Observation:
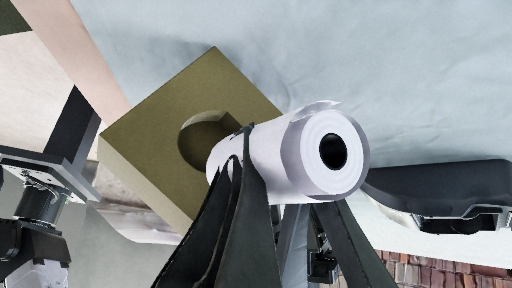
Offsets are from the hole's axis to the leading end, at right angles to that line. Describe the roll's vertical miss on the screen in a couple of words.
Too far down

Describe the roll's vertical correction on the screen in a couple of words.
Move it up

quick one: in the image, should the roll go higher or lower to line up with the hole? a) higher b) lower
a

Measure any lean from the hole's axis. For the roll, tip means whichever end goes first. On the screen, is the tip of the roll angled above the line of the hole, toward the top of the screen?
Yes

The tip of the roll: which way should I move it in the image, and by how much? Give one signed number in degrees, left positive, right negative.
-4°

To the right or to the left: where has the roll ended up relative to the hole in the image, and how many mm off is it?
To the right, 7.8 mm
